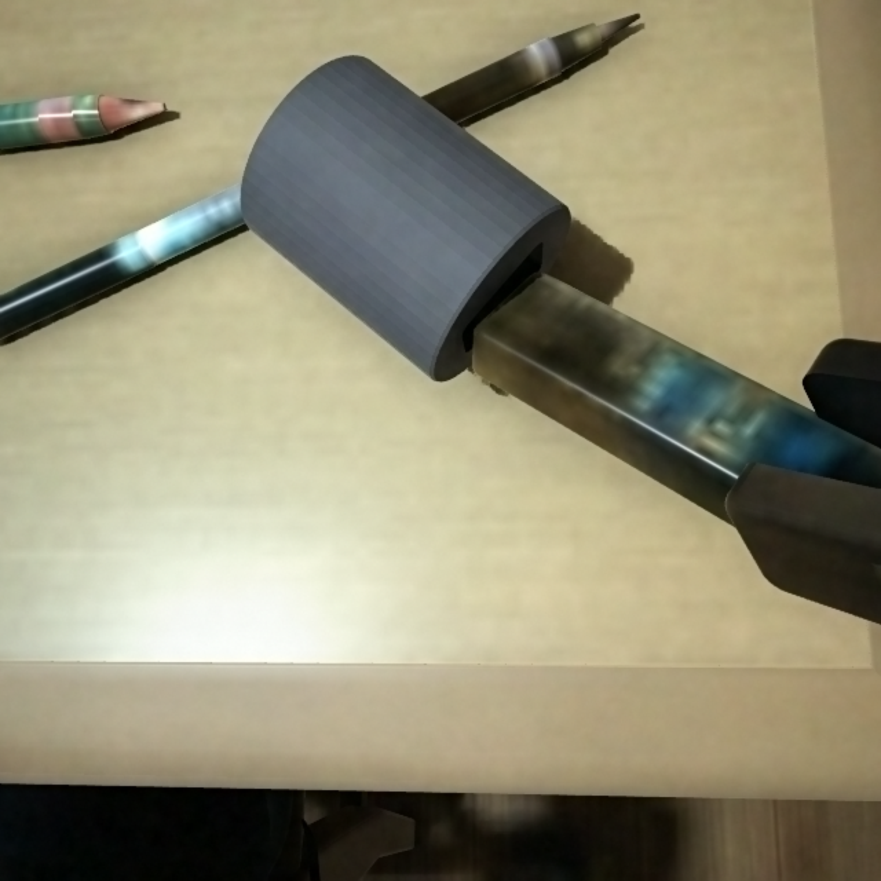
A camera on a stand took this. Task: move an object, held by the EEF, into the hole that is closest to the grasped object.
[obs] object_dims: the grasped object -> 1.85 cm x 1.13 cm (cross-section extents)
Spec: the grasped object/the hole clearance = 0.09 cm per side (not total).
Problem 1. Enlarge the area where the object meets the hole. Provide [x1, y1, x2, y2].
[320, 100, 840, 620]
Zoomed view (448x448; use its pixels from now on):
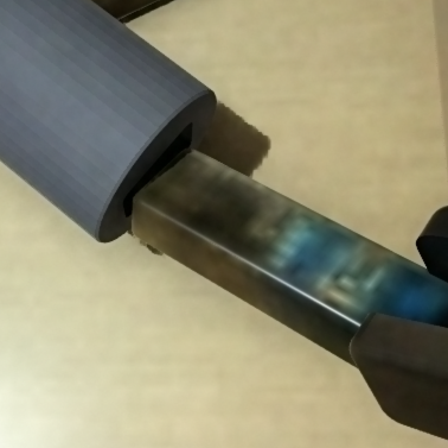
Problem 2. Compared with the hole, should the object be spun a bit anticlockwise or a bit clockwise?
anticlockwise
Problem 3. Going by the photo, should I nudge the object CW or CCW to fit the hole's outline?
Nudge it 23° CCW.
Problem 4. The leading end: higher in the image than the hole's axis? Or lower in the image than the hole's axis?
Lower
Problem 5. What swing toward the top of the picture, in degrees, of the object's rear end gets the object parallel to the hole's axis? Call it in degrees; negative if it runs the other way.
-9
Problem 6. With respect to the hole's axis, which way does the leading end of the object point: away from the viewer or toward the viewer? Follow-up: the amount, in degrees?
11° away
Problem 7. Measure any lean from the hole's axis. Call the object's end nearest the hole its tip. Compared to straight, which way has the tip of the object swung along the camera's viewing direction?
Away from the camera
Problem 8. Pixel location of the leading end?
(157, 188)
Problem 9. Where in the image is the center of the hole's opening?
(158, 171)
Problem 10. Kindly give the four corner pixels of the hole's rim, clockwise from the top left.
(193, 118), (191, 145), (126, 220), (121, 200)
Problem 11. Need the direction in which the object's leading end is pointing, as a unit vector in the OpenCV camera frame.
[-0.78, -0.50, 0.39]
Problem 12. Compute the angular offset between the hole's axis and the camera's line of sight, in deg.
77
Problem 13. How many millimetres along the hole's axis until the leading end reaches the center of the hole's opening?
2.1 mm
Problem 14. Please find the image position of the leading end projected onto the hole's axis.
(166, 177)
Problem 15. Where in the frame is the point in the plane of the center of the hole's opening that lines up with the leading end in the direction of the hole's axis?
(149, 182)
